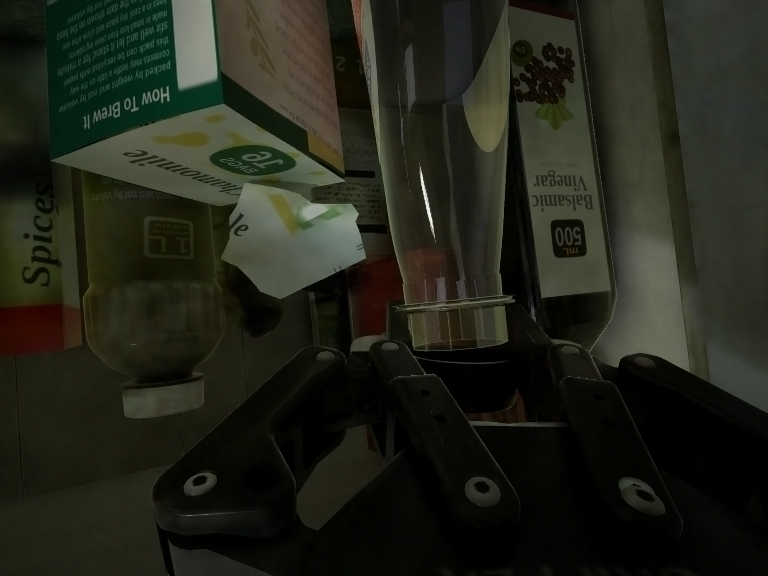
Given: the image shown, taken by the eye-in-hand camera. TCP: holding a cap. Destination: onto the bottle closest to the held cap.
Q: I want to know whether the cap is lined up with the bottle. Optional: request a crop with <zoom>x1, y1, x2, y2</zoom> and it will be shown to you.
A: <zoom>380, 270, 580, 470</zoom>
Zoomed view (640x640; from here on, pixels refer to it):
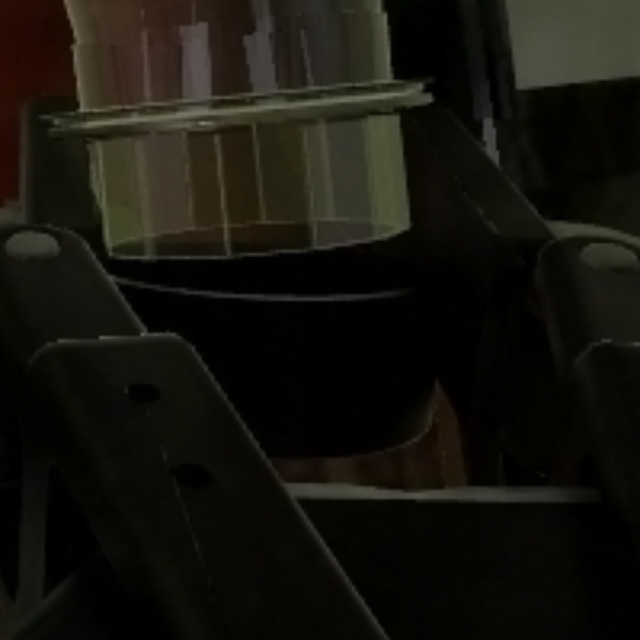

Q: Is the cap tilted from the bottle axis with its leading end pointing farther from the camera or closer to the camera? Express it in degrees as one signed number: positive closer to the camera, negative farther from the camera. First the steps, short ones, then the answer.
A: Leading end at [251, 265]
10 mm back along its center line: [249, 355]
If it were straight, that would be at [260, 355]
The difference has a component of 0.6 px farther from the camera
At about 1.69 px/mm, that's 0.6 / 1.69 = 0.4 mm
Its back end leans asin(0.4 / 10) = 2° that way, so its leading end points closer to the camera
=> 2

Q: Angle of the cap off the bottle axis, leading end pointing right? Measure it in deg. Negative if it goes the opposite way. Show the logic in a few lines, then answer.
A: Leading end at [251, 265]
10 mm back along its center line: [249, 355]
If it were straight, that would be at [260, 355]
The difference has a component of 11.4 px left
At about 9.13 px/mm, that's 11.4 / 9.13 = 1.2 mm
Its back end leans asin(1.2 / 10) = 7° that way, so its leading end points right
=> 7
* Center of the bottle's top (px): [247, 238]
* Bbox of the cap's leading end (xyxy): [69, 238, 442, 300]
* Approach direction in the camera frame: [-0.09, -0.99, 0.04]
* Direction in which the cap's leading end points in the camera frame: [0.03, -1.00, -0.01]
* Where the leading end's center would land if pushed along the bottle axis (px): [249, 238]
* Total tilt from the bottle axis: 7°
